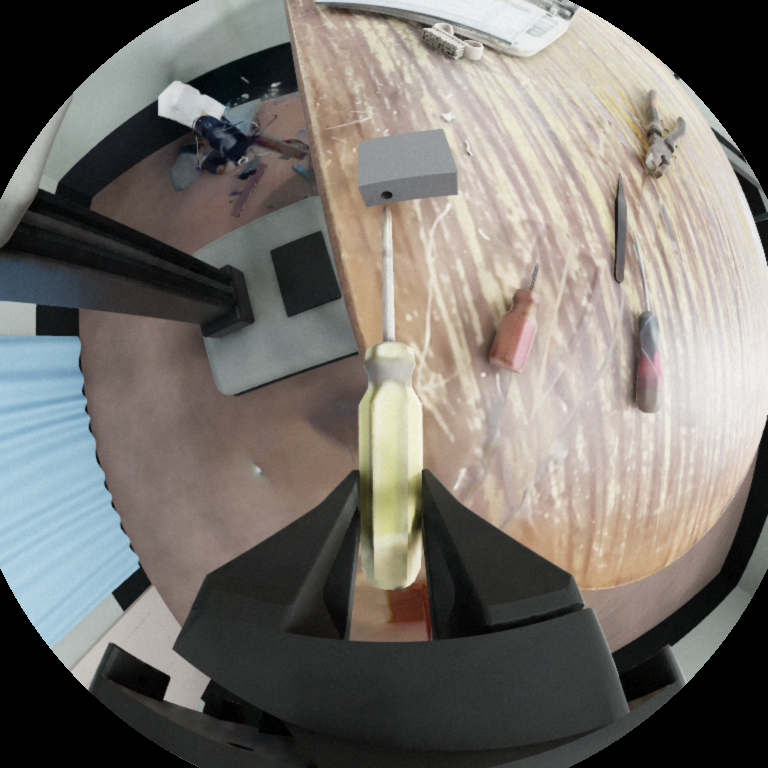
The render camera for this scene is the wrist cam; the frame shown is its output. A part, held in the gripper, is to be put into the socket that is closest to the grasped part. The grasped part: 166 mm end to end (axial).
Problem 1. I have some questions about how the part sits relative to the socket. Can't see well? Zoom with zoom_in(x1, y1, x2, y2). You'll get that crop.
zoom_in(340, 160, 440, 260)
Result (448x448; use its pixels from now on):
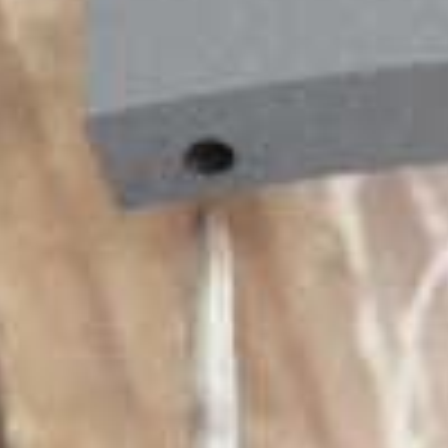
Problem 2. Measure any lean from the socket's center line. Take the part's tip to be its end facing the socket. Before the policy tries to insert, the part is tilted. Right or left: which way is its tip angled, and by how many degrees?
Right, 2 degrees
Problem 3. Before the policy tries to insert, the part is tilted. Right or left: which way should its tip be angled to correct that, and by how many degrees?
Left, 2 degrees
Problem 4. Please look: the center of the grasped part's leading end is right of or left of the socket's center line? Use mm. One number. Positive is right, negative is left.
-0.7
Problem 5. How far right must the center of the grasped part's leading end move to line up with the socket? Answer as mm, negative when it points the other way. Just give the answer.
0.7
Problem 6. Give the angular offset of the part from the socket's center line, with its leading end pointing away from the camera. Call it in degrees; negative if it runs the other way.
-4
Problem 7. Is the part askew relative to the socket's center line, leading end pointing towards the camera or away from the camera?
towards
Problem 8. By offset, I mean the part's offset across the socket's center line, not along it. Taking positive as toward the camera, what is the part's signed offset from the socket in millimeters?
-1.6 mm
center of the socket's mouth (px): [209, 158]
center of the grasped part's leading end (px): [206, 209]
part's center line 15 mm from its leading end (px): [207, 315]
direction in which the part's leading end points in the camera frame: [-0.01, -0.99, 0.12]
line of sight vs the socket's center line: 42°
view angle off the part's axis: 48°
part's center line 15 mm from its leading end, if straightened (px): [211, 309]
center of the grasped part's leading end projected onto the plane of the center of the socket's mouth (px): [203, 169]
